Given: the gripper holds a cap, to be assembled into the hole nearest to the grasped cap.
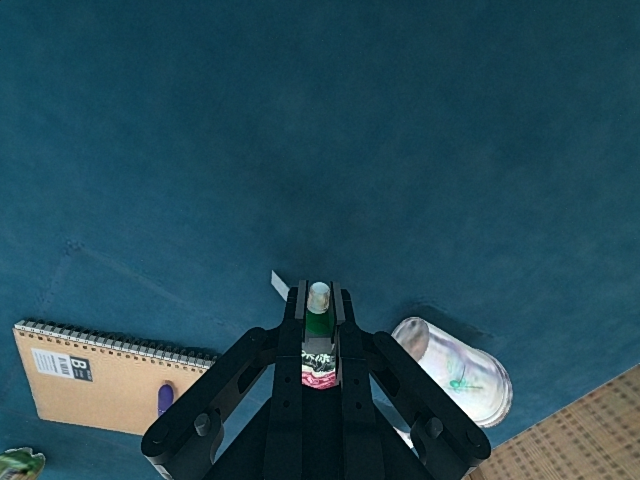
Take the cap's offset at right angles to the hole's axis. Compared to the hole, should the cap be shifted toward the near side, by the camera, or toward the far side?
Toward the near side, 8.9 mm.
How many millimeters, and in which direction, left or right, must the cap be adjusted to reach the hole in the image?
3.0 mm, right
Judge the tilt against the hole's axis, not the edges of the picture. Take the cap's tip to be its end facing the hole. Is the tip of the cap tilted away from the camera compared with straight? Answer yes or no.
yes
